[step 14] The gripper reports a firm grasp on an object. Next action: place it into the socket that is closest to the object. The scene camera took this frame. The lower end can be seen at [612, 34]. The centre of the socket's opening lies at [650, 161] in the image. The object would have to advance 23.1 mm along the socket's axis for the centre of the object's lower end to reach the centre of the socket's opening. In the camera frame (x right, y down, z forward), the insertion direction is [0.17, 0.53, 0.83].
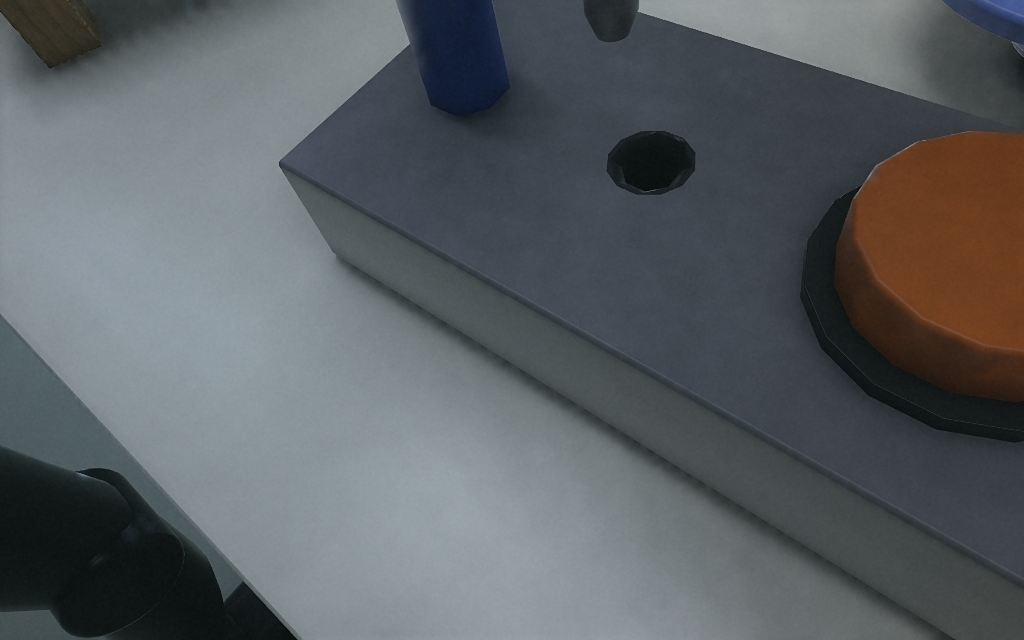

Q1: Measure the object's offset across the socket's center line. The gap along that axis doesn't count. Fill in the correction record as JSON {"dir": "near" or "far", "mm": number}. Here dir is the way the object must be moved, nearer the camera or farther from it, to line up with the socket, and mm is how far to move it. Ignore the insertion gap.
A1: {"dir": "near", "mm": 4}
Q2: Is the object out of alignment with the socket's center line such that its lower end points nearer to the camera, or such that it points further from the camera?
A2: nearer
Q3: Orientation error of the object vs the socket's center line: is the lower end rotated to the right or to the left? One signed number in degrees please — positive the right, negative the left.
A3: 0.1
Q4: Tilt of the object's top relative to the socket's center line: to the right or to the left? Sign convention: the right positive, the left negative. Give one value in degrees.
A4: -0.1
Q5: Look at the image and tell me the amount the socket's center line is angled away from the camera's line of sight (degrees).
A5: 44.1°
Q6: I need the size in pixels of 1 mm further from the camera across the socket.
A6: 4.2
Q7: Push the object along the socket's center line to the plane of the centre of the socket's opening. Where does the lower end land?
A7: [619, 146]
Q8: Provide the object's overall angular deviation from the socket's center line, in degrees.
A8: 7.3°
